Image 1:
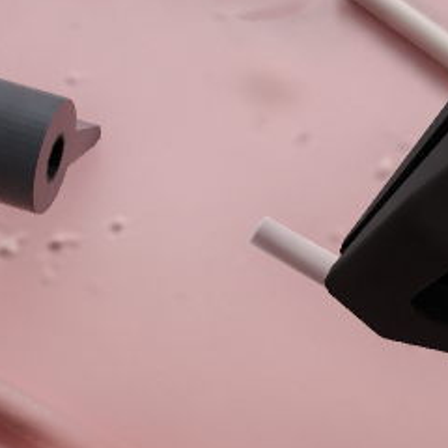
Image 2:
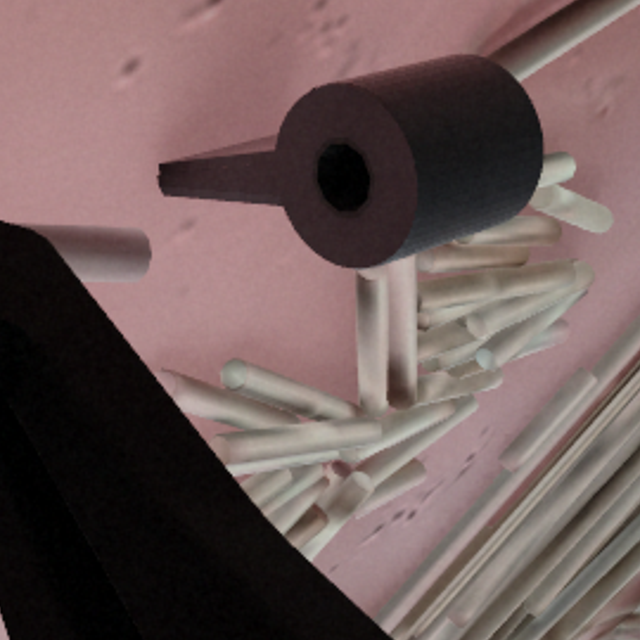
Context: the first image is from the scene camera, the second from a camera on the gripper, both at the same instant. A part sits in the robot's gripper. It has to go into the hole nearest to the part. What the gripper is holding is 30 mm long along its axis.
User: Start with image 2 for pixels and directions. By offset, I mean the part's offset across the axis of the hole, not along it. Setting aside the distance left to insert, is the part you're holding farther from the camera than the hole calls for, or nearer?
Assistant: Nearer
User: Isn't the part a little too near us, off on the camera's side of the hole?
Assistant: Yes
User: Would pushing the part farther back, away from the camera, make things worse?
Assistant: No
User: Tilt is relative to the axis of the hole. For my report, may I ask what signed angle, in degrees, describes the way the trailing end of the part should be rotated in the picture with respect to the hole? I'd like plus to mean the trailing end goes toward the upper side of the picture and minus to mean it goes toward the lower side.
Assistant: -14°
